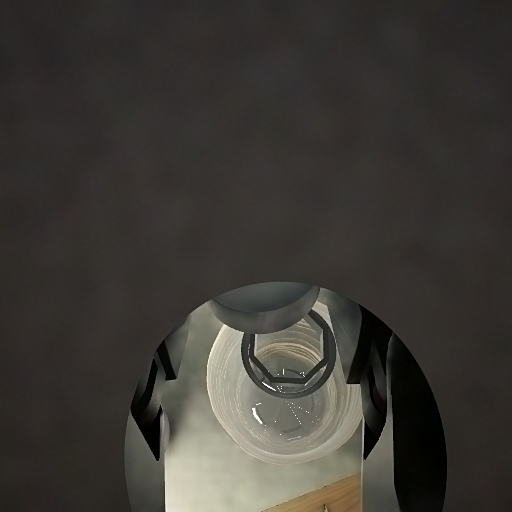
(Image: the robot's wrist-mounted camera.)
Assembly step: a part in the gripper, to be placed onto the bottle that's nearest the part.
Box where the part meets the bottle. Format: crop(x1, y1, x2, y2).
crop(120, 150, 370, 400)
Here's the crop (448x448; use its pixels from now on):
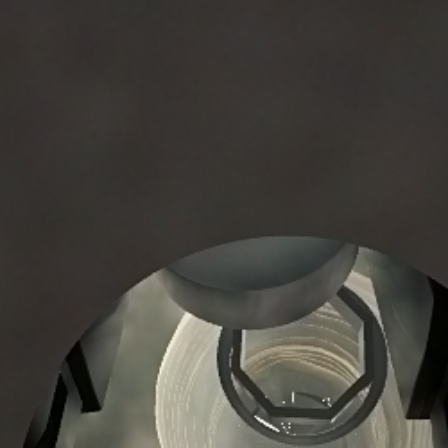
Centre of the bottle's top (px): (302, 344)
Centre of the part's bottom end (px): (252, 229)
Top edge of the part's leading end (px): (252, 144)
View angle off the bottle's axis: 12°
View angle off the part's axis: 30°
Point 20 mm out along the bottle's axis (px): (305, 309)
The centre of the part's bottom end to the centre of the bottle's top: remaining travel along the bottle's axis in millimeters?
Can't tell exactly when looking along the axis: probably 15 to 27 mm. A look from the side would settle it.
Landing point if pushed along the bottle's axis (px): (258, 274)
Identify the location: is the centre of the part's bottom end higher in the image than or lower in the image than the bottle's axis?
Higher
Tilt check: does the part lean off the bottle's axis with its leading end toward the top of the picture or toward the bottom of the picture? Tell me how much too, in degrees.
Down, 8°
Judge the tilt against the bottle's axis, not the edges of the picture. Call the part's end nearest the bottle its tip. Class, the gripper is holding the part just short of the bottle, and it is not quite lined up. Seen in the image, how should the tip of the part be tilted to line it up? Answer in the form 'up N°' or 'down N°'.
up 8°
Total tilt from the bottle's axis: 8°
